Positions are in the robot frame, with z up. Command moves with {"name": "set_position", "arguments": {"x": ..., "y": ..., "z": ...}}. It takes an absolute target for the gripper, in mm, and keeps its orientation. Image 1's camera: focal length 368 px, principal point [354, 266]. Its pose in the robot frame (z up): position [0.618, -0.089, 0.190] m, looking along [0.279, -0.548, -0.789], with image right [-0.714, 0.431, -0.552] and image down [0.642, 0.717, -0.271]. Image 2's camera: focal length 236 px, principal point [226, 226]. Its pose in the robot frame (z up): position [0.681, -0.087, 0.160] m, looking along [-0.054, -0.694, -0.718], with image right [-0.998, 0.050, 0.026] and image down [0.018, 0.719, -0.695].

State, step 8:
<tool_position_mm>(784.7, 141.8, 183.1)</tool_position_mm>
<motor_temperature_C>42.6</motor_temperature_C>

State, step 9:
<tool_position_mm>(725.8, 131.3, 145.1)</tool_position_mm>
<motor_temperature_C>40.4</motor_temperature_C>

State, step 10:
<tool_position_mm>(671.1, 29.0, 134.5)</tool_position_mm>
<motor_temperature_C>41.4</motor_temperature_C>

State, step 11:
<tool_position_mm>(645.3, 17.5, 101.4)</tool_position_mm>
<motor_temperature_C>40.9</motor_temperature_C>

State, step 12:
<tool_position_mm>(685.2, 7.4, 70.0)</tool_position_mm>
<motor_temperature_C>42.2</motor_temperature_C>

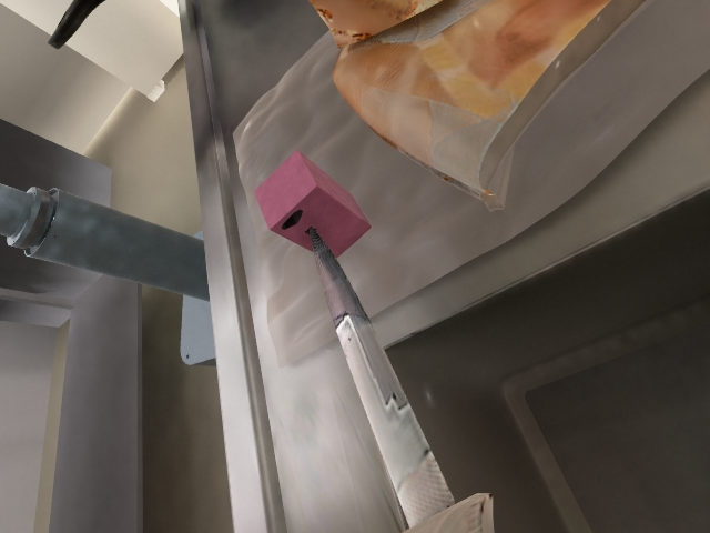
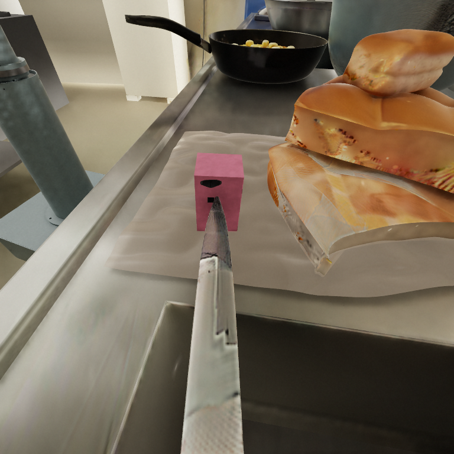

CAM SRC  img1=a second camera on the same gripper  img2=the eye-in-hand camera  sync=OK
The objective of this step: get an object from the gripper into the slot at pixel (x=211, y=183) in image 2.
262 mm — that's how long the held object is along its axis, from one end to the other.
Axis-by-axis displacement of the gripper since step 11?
(39.9, -10.1, -31.4)

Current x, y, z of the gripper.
(685.2, 7.4, 70.0)
